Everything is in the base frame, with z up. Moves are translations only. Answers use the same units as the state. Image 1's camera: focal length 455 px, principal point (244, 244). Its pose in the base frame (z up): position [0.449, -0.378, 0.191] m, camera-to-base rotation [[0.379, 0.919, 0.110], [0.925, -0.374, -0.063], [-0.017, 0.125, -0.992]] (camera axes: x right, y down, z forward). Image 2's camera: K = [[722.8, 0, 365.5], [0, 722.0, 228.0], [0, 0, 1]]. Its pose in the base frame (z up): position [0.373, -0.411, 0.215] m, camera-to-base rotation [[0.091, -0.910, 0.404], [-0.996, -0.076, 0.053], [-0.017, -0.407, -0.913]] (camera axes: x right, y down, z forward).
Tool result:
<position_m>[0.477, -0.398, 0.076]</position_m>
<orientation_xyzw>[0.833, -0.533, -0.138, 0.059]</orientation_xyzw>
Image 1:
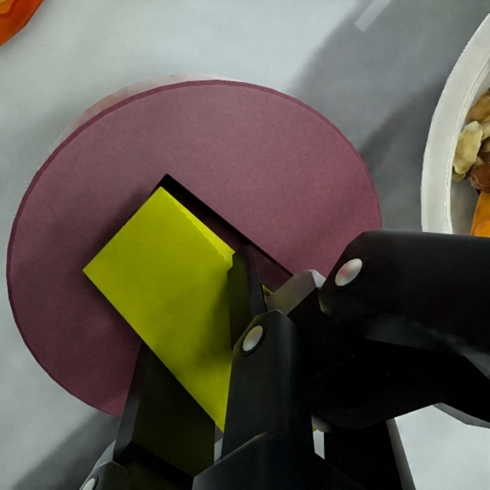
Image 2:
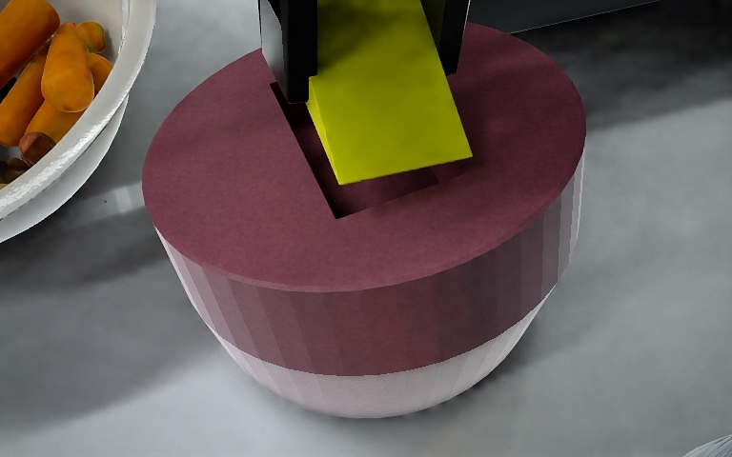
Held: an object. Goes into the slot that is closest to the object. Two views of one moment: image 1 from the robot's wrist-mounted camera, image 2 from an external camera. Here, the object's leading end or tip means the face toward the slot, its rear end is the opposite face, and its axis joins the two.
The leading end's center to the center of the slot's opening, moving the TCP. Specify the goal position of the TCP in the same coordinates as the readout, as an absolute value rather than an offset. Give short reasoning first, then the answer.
Now at [0.477, -0.398, 0.076]
Move by [-0.004, 0.001, -0.013]
x: 0.477 - 0.004 = 0.473
y: -0.398 + 0.001 = -0.397
z: 0.076 - 0.013 = 0.063
So: [0.473, -0.397, 0.063]

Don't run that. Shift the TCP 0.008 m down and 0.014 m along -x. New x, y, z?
[0.463, -0.398, 0.068]
